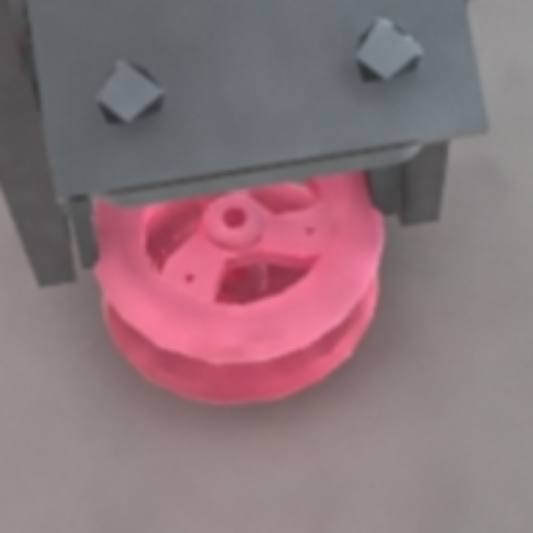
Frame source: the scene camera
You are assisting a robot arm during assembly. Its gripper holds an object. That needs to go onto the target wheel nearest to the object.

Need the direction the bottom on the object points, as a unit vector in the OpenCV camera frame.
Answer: [0.08, 0.60, 0.79]

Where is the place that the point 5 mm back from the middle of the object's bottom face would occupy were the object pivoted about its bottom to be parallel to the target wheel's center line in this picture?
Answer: (233,213)

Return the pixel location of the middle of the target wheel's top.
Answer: (237,272)

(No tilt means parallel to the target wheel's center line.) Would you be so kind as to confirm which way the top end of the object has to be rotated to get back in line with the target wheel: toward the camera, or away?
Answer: Away

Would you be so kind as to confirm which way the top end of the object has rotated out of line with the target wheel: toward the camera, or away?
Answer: Toward

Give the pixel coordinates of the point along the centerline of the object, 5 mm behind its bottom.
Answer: (234,218)

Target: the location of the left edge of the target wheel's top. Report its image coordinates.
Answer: (103,291)

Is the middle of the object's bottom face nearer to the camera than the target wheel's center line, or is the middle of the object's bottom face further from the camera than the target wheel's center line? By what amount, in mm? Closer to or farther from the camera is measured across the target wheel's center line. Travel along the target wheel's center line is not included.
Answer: Nearer, 5.1 mm

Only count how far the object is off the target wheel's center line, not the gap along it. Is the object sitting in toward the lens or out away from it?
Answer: in

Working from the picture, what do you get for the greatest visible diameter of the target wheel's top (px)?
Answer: 269 px

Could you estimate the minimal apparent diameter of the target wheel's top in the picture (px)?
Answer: 207 px

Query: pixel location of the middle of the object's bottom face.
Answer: (237,244)

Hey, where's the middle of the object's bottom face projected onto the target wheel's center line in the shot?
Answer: (228,208)
